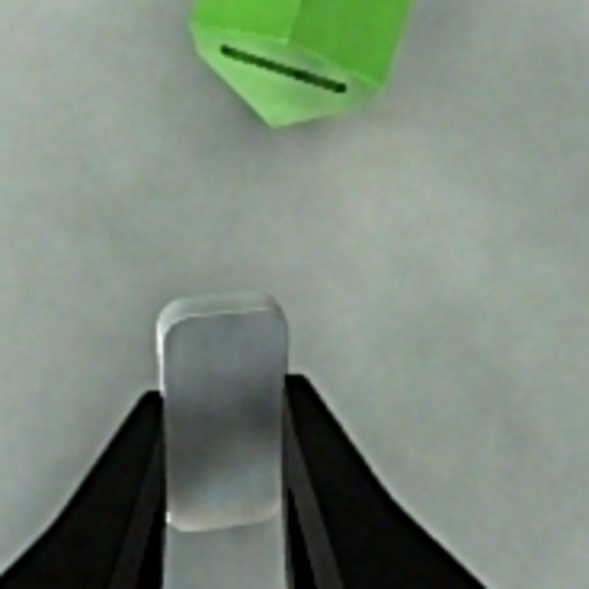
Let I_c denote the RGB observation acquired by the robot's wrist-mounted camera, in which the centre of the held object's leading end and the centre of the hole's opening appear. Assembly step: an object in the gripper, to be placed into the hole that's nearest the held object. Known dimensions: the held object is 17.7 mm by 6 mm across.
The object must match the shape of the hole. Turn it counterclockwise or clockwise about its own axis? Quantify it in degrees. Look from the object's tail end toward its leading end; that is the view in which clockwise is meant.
Counterclockwise, 16°

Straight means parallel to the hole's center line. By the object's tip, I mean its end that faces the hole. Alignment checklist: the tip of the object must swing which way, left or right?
right

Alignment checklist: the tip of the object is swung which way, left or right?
left

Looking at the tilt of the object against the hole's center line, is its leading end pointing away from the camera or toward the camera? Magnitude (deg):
Toward, 23°

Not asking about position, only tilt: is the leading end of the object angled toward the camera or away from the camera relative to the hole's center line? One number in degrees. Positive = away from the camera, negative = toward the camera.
-23

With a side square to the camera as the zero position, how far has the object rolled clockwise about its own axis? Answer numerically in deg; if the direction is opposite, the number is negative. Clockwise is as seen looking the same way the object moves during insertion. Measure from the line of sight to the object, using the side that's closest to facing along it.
9

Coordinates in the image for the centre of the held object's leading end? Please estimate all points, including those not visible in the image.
[222, 302]

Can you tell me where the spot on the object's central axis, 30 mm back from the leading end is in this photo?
[223, 481]

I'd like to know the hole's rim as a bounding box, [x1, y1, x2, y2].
[219, 43, 348, 94]

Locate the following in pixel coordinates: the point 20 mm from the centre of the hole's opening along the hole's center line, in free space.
[237, 206]

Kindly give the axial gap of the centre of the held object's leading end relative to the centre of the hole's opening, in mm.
33.0 mm

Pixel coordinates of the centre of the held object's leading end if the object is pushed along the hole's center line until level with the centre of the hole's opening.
[298, 74]

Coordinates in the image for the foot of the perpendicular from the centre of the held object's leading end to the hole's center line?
[207, 296]

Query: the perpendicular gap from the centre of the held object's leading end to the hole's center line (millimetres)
2.3 mm
